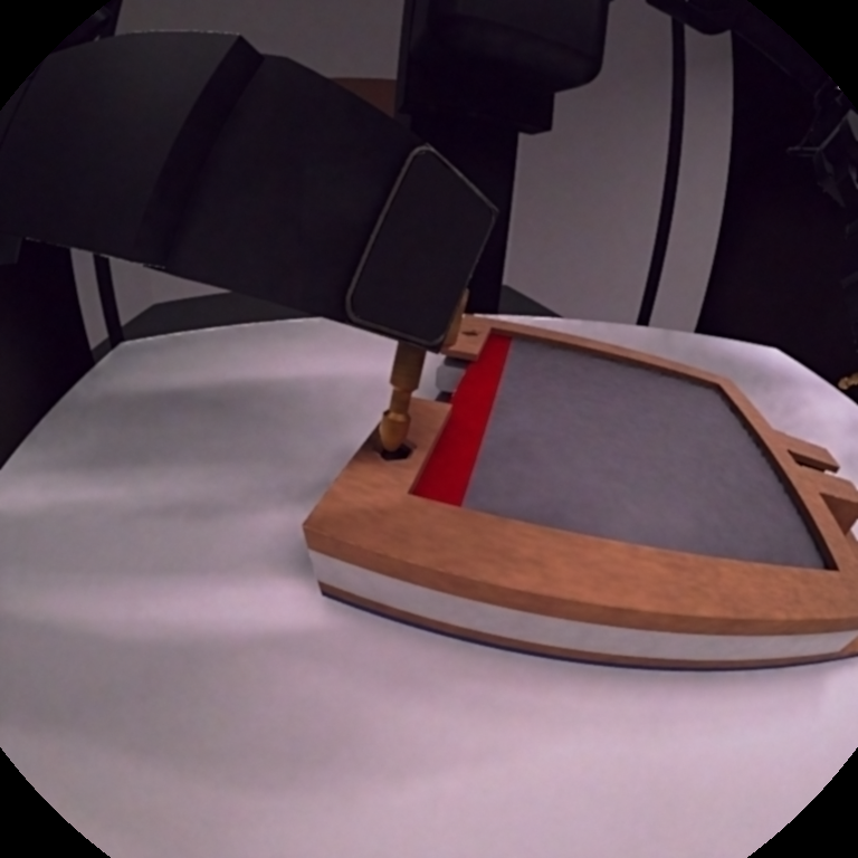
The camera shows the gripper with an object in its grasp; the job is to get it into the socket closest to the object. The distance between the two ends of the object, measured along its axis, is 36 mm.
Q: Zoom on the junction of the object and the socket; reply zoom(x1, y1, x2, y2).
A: zoom(240, 320, 460, 540)
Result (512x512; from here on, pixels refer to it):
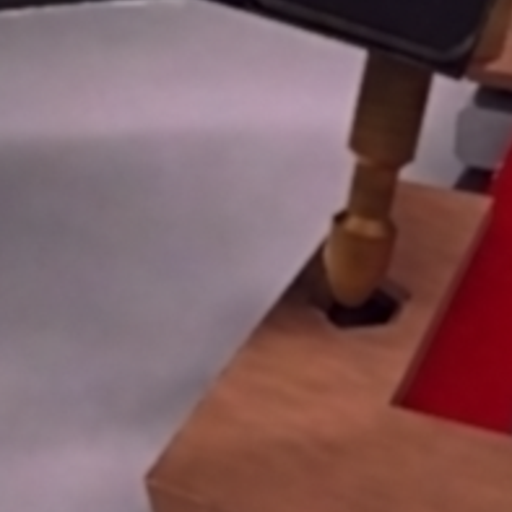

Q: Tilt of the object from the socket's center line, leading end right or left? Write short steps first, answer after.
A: Leading end at [348, 302]
20 mm back along its center line: [394, 88]
If it were straight, that would be at [350, 100]
The difference has a component of 45.0 px right
At about 12.2 px/mm, that's 45.0 / 12.2 = 3.7 mm
Its rear end leans asin(3.7 / 20) = 11° that way, so its leading end points left
So: left

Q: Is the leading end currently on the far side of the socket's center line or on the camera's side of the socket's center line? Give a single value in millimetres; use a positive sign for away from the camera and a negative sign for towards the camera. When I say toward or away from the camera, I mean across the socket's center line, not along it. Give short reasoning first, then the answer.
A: Leading end at [348, 302], socket at [359, 298]
Gap along the axis ≈ 2.4 mm
Pushed straight in, it lands at [348, 322]
Its miss has a component of 24.3 px towards the camera
Scale that way ≈ 6.45 px/mm
Offset = 24.3 / 6.45 = 3.8 mm
So: -3.8

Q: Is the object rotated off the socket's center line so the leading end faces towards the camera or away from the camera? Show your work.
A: If it were straight, the object would be seen about 53° from end-on
It's seen about 67° from end-on
Its rear end leans 67 - 53 = 14° away from the camera, so its leading end points towards the camera
So: towards

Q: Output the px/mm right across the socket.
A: 10.3

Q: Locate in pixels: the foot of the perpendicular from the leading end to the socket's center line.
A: [359, 278]
